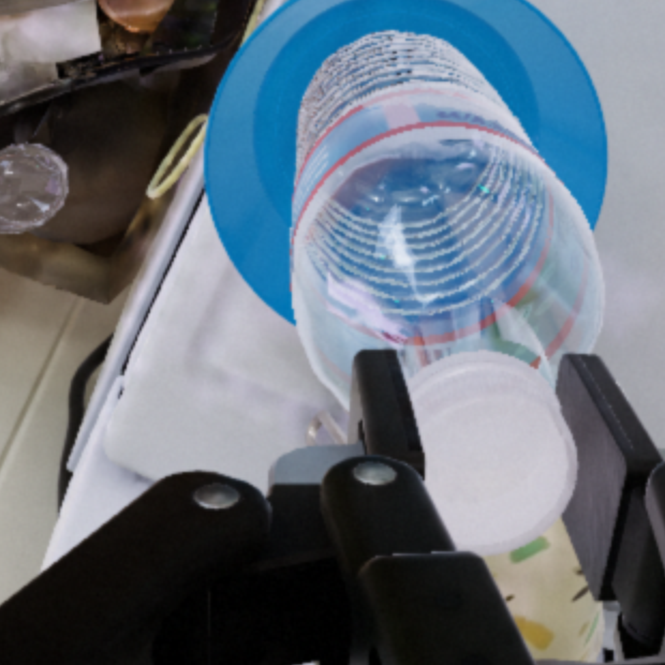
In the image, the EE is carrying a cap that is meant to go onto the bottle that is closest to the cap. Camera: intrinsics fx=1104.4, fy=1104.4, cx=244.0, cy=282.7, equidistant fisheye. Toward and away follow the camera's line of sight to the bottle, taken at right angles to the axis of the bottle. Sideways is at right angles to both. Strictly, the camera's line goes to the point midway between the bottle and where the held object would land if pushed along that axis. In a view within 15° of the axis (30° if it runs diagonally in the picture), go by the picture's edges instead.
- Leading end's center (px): (473, 435)
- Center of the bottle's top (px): (485, 407)
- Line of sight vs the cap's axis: 27°
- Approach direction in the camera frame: [0.04, -0.36, 0.93]
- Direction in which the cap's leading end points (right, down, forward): [0.04, -0.30, 0.95]
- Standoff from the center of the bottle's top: 7 mm
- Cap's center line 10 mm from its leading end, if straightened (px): (483, 468)
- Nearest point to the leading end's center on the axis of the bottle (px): (492, 428)
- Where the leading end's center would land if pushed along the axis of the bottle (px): (467, 414)
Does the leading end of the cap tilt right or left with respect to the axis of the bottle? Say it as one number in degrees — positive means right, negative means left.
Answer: -2
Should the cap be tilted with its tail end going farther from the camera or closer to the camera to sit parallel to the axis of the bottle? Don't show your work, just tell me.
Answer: Farther
